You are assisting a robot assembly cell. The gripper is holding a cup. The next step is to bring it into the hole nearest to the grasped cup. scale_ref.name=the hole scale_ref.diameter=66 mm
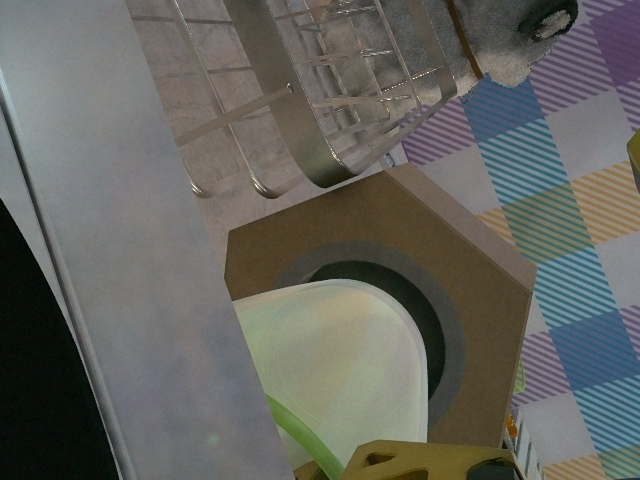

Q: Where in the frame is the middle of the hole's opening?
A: (357, 345)

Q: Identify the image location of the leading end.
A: (345, 358)

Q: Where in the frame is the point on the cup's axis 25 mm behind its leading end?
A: (326, 380)

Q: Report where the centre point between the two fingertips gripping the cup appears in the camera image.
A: (364, 475)

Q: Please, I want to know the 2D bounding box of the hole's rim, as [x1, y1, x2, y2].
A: [277, 260, 445, 428]

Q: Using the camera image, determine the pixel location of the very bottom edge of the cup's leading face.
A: (343, 436)

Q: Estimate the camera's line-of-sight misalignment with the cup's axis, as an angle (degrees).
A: 22 deg

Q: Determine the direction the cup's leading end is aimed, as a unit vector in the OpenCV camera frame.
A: [0.27, -0.12, 0.96]

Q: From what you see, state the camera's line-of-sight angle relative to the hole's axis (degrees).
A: 24 deg

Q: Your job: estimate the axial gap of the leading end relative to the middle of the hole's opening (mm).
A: 16.5 mm

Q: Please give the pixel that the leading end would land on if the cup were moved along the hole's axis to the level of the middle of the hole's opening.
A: (357, 344)

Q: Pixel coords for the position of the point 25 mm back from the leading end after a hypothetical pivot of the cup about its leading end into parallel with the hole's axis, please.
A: (322, 384)

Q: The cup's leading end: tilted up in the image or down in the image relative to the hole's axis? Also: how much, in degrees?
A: Down, 3 deg

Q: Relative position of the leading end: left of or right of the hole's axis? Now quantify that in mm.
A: 0.0 mm

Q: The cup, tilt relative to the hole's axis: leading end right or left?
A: Left

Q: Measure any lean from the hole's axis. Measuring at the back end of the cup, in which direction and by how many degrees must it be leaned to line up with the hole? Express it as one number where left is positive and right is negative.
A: +3°
